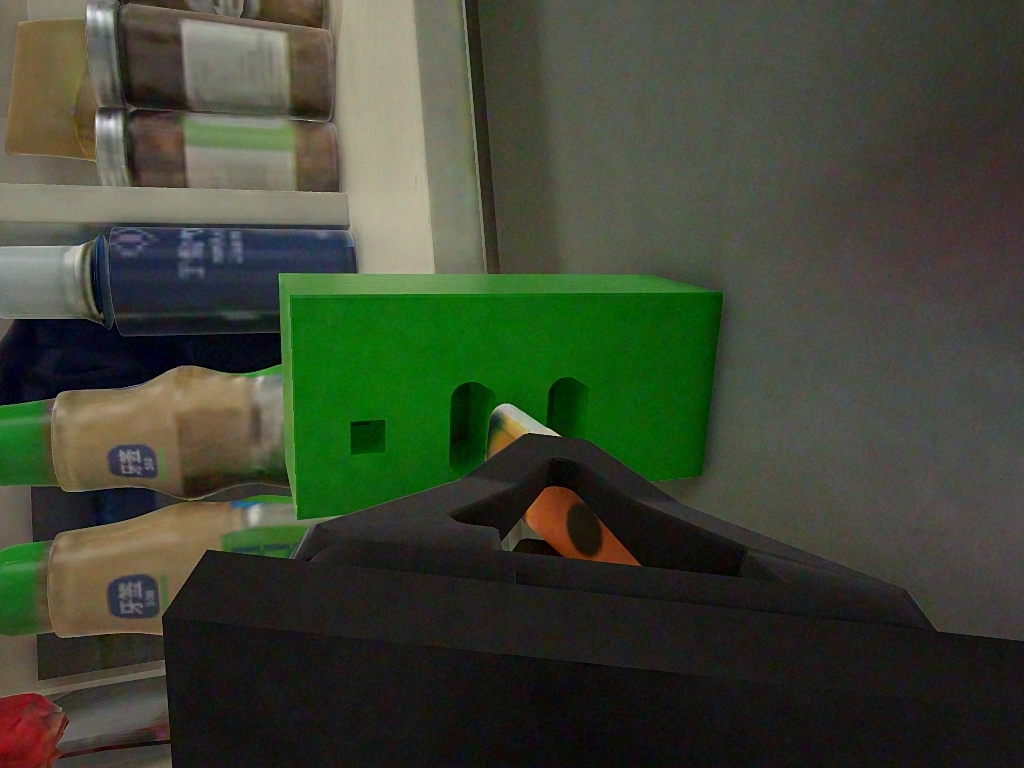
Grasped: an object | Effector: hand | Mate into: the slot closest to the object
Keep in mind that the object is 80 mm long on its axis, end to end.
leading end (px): (500, 445)
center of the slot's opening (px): (472, 429)
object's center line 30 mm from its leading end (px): (581, 507)
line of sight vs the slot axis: 25.7 degrees
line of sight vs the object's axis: 43.7 degrees
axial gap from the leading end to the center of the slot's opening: 15.2 mm
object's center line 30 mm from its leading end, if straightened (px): (552, 496)
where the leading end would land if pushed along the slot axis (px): (480, 425)
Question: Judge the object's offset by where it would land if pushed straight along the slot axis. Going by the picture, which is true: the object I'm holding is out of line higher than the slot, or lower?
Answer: higher
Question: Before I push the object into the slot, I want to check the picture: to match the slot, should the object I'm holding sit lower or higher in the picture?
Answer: lower
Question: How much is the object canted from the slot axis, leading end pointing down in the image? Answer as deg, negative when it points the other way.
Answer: -8.1
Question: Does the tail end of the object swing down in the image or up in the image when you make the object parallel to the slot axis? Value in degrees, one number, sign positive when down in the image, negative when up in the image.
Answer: -8.1
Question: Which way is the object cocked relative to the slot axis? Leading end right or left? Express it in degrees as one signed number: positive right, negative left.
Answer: -13.8
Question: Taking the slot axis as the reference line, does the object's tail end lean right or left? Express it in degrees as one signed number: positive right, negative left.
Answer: 13.8
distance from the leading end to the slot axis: 2.4 mm
